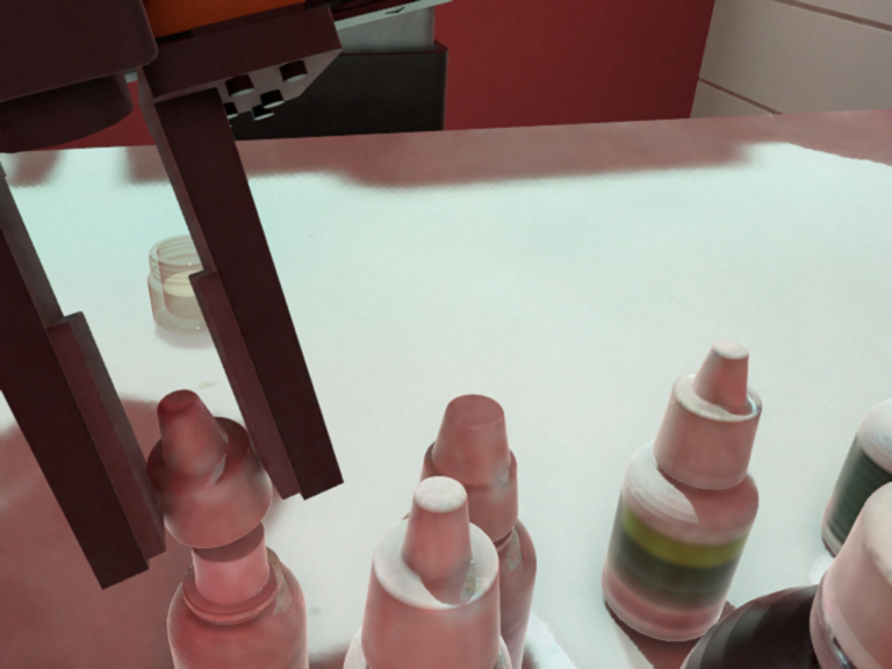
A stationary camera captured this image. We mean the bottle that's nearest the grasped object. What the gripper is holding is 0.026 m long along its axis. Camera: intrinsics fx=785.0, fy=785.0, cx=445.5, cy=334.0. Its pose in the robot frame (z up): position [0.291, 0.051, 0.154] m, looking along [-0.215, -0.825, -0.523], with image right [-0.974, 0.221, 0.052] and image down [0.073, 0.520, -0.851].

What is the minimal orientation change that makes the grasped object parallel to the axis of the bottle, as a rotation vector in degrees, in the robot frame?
[6, -9, 0]

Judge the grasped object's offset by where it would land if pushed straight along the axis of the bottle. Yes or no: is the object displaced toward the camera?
No

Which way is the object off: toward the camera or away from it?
Away from the camera, 2 mm.

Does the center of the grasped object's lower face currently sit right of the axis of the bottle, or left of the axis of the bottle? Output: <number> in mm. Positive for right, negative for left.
-1

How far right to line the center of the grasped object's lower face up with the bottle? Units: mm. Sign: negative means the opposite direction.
1

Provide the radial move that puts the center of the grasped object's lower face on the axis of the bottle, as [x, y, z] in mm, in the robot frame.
[-0.8, 2.1, 0.0]

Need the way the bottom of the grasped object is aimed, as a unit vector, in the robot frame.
[-0.16, -0.11, -0.98]

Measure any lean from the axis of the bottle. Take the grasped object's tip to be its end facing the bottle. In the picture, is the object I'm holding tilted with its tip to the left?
No

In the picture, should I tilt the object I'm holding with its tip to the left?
Yes

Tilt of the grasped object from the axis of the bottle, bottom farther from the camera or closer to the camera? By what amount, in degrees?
5° farther

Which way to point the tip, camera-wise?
Toward the camera.

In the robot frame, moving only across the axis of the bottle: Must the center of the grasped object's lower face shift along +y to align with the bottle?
yes

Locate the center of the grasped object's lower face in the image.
(220, 504)

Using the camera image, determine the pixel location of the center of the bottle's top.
(227, 534)

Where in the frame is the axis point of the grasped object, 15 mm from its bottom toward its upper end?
(196, 447)

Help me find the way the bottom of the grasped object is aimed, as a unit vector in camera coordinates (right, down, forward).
[0.08, 0.77, 0.64]

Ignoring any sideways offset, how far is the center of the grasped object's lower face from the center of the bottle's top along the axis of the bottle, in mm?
6 mm

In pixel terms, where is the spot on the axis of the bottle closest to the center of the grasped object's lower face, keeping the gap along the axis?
(224, 512)

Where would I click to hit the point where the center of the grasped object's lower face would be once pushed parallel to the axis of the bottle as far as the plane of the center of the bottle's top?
(223, 527)

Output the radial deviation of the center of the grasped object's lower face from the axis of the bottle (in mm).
2
